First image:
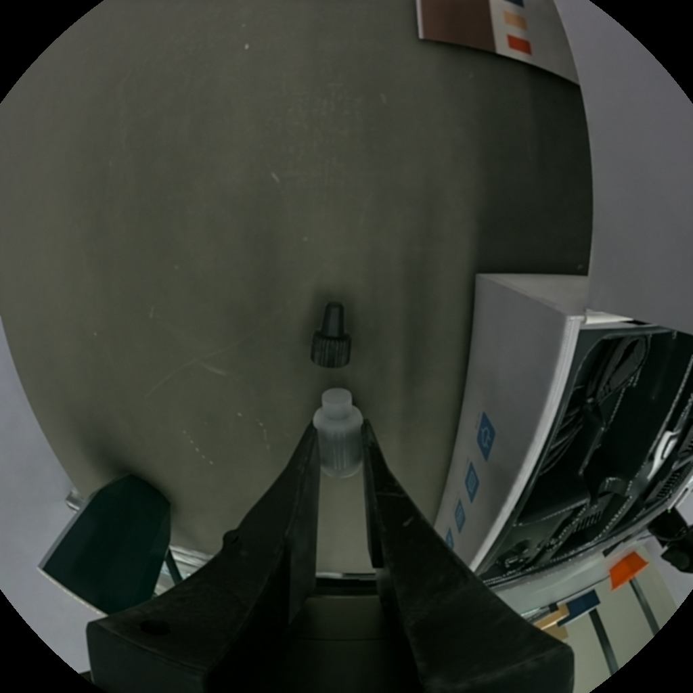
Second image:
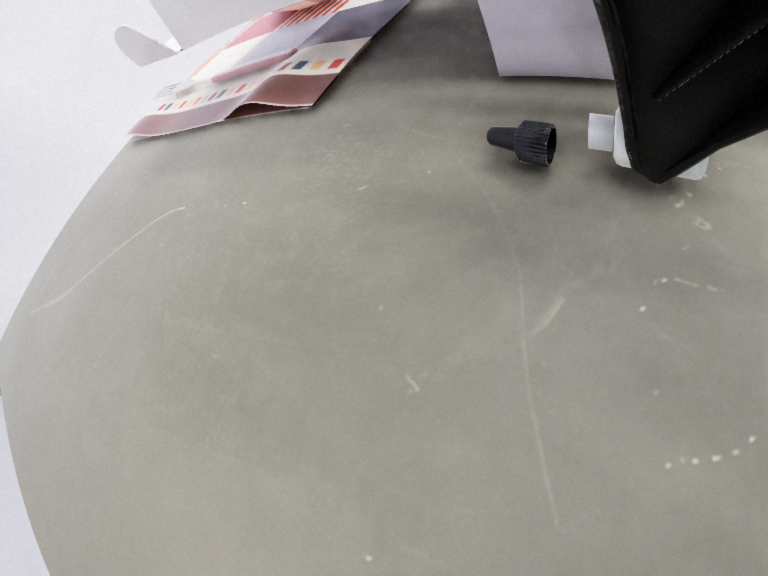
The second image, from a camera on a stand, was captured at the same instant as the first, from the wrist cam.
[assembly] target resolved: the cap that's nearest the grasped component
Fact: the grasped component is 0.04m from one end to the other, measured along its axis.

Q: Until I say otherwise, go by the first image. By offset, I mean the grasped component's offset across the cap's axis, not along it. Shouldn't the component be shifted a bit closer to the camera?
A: No

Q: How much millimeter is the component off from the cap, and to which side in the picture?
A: 4 mm to the right

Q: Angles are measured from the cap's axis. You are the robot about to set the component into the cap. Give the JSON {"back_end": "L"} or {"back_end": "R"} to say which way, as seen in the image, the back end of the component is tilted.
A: {"back_end": "R"}

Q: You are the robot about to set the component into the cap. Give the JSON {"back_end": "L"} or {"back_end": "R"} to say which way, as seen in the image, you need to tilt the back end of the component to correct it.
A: {"back_end": "L"}

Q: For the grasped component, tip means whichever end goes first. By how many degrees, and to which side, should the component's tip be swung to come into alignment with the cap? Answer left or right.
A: 8 degrees, right
